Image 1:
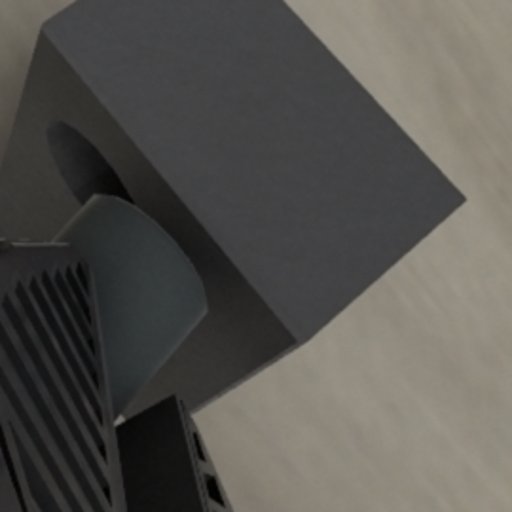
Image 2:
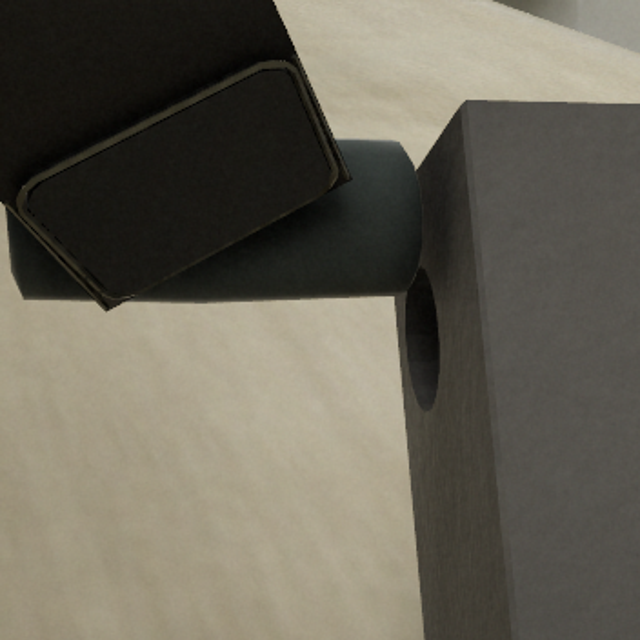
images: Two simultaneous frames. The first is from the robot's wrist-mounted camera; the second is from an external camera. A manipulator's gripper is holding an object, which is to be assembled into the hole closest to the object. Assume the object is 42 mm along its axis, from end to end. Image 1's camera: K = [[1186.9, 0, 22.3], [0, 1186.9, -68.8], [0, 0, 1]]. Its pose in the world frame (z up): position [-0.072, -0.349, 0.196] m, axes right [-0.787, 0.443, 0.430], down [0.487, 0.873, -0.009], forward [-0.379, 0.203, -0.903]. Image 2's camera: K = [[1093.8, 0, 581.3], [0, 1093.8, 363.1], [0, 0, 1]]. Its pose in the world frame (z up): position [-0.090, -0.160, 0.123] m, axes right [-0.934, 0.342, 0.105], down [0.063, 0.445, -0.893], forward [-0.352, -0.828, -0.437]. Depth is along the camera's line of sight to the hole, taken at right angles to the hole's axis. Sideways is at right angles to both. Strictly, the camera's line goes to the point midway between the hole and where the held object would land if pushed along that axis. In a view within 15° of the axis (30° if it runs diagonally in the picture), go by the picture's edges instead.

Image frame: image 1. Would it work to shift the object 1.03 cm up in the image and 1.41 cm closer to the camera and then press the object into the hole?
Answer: Not yet. That move goes the wrong way. Swing the object's tail end 6° up in the image, pivoting on its leading end. Move the object 1.03 cm up in the image and 1.41 cm farther from the camera. Then guide it straight in.
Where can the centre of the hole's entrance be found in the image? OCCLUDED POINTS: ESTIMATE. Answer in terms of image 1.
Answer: [94, 185]
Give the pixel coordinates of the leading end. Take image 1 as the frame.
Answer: [152, 250]
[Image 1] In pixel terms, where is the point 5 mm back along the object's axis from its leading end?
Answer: [122, 280]
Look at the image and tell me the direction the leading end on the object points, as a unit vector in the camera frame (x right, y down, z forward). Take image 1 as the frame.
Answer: [0.72, -0.58, 0.39]
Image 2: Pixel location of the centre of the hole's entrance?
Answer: [421, 338]
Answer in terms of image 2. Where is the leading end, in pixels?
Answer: [402, 218]
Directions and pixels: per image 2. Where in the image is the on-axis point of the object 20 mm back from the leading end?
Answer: [228, 220]
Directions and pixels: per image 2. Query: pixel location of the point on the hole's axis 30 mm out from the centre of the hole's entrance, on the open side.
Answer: [173, 351]
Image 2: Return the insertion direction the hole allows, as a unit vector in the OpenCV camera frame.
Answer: [0.93, -0.06, 0.35]
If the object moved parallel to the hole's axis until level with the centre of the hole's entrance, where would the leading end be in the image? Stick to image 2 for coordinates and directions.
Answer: [432, 217]
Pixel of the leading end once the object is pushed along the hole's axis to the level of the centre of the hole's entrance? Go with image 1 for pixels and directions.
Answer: [176, 231]
